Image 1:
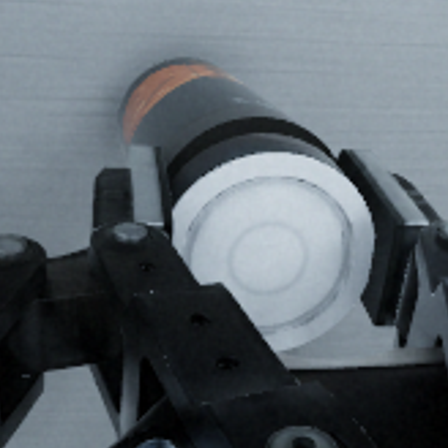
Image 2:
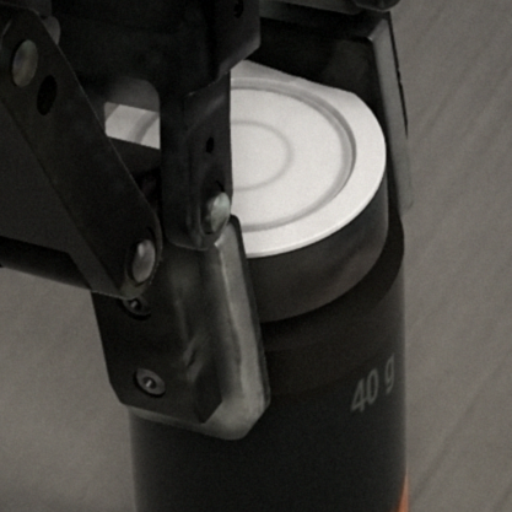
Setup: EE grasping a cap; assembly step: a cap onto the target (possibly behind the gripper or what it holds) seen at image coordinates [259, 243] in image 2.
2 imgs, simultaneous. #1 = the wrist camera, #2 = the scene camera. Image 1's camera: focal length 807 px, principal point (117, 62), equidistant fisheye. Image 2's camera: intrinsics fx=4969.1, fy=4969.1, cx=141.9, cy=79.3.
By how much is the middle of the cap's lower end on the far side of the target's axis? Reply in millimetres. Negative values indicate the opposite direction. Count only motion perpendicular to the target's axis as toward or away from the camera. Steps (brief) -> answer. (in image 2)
Image 2: leading end at (242, 224), target at (259, 243)
Image 1: leading end at (257, 232), target at (252, 215)
Let g be the gap along the axis, d the offset away from image 2's camera, and s the offset to the right in image 2
s ≈ -2.2 mm
In image 2 it looks 2.7 mm out along the axis: 0.68 g + 0.73 d = 2.7
In image 1 it looks -1.1 mm across the axis (right is positive): -0.99 d + 0.14 s = -1.1
Solving: g = 3.1 mm, d = 0.8 mm
=> 0.8
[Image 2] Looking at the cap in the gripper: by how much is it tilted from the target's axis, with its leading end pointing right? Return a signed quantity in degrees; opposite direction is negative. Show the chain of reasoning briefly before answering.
Leading end at (242, 224)
10 mm back along its center line: (239, 170)
If it were straight, that would be at (239, 174)
The difference has a component of 0.2 px left
At about 7.26 px/mm, that's 0.2 / 7.26 = 0.0 mm
Its back end leans asin(0.0 / 10) = 0° that way
=> 0
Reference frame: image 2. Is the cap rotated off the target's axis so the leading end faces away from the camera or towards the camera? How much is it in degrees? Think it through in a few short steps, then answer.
If it were straight, the cap would be seen about 43° from end-on
It's seen about 48° from end-on
Its back end leans 48 - 43 = 5° away from the camera, so its leading end points towards the camera
=> towards, 5°
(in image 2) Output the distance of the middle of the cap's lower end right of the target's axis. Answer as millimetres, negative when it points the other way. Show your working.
Leading end at (242, 224), target at (259, 243)
Gap along the axis ≈ 3.2 mm
Pushed straight on, it lands at (243, 239)
Its miss has a component of 16.0 px left
Scale that way ≈ 7.17 px/mm
Offset = 16.0 / 7.17 = 2.2 mm
=> -2.2
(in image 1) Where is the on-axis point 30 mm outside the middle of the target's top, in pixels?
(295, 275)
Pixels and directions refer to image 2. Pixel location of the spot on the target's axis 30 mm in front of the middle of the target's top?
(251, 92)
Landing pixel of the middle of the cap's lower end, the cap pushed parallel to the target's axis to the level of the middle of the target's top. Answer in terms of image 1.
(253, 226)
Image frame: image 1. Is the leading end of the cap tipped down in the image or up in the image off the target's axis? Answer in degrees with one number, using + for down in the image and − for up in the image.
-2
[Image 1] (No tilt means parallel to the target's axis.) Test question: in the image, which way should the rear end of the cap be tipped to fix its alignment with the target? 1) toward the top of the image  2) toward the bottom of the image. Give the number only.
1
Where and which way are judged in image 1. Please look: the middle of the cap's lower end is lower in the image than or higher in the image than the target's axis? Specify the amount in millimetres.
lower, 2.4 mm
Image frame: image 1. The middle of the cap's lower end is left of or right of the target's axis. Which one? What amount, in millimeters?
right, 0.3 mm
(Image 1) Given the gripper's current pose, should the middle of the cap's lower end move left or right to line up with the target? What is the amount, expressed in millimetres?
left, 0.3 mm
